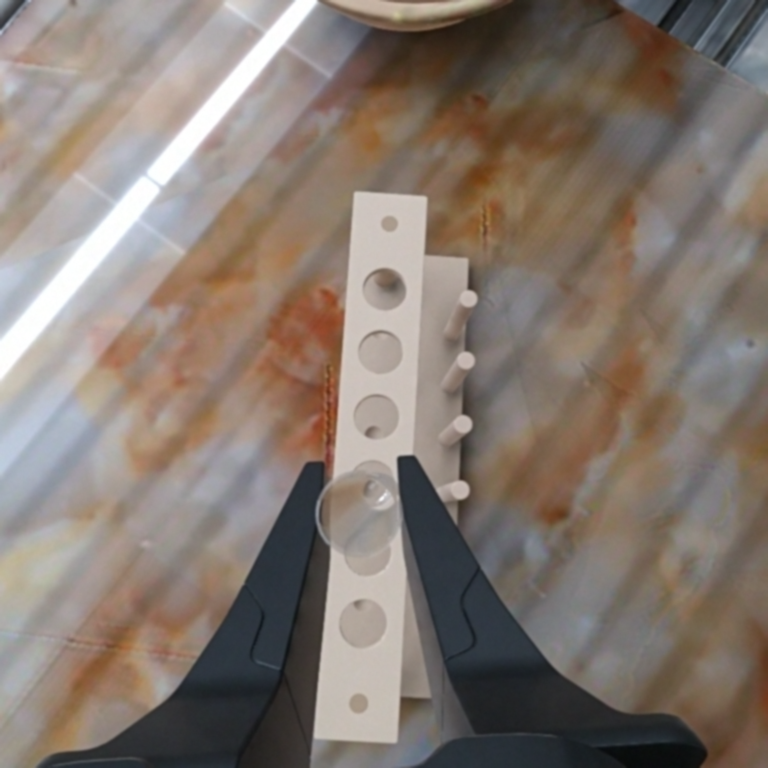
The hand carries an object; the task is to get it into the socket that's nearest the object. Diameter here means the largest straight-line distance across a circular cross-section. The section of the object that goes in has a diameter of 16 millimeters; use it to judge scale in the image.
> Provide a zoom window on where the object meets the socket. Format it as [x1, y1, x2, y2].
[320, 410, 450, 540]
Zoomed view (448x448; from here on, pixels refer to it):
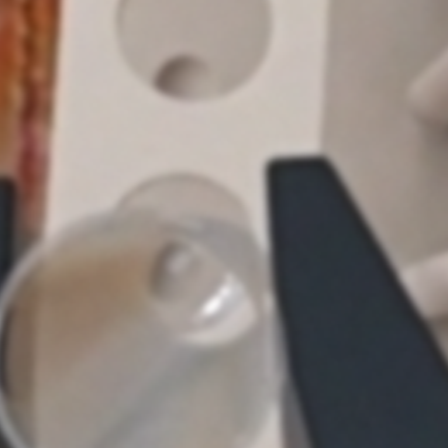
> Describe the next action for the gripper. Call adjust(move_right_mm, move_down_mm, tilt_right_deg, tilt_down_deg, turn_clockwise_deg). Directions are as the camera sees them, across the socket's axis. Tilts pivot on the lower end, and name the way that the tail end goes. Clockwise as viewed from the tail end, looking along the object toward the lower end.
adjust(-3.3, -3.7, 3, -3, 0)
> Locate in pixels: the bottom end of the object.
(209, 284)
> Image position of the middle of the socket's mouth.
(181, 254)
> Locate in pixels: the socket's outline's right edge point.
(261, 254)
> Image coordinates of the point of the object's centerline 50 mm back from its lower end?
(197, 294)
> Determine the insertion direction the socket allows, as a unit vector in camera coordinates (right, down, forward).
[-0.03, 0.17, 0.98]
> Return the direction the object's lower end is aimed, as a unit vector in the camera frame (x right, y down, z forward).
[0.02, 0.12, 0.99]
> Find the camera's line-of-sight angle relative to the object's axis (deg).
2°
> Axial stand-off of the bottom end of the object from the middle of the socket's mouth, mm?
Hard to tell when looking along the axis: about 0 to 31 mm. A side view would help.
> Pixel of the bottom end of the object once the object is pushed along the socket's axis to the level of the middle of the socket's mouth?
(208, 284)
